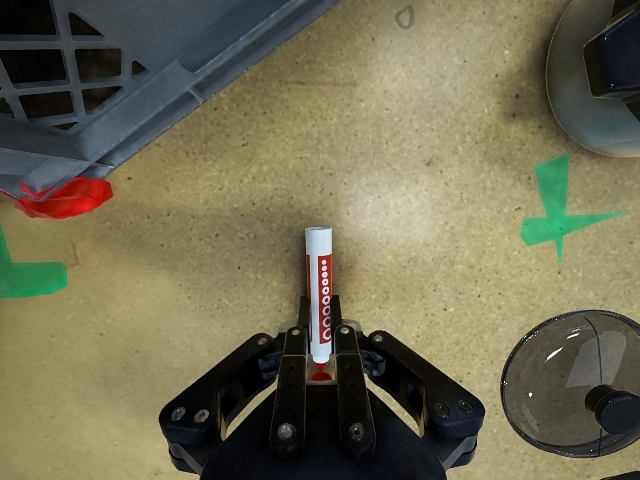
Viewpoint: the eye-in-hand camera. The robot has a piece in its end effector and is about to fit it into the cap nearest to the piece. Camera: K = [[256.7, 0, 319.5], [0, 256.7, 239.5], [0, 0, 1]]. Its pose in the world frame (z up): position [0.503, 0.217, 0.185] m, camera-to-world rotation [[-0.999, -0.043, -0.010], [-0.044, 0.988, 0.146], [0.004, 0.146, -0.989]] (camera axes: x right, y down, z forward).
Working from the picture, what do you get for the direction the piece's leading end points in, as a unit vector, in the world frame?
[-0.06, 1.00, -0.01]
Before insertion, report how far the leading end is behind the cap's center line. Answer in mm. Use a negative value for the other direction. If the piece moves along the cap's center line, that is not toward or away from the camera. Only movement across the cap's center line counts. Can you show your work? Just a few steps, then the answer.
Leading end at (321, 370), cap at (321, 379)
Gap along the axis ≈ 6.1 mm
Pushed straight in, it lands at (321, 377)
Its miss has a component of 1.5 px away from the viewer
Scale that way ≈ 0.9 px/mm
Offset = 1.5 / 0.9 = 1.7 mm
=> 1.7
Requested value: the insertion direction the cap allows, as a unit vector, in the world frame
[-0.07, 1.00, 0.00]
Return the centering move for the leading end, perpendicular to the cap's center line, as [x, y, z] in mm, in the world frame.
[0.0, 0.0, 1.6]
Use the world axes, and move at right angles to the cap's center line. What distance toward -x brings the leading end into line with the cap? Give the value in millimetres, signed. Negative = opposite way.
0.0
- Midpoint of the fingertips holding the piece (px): (320, 305)
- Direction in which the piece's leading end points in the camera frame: [0.02, 0.99, 0.16]
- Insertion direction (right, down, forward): [0.03, 0.99, 0.15]
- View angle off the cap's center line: 53°
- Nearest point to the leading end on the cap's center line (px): (321, 371)
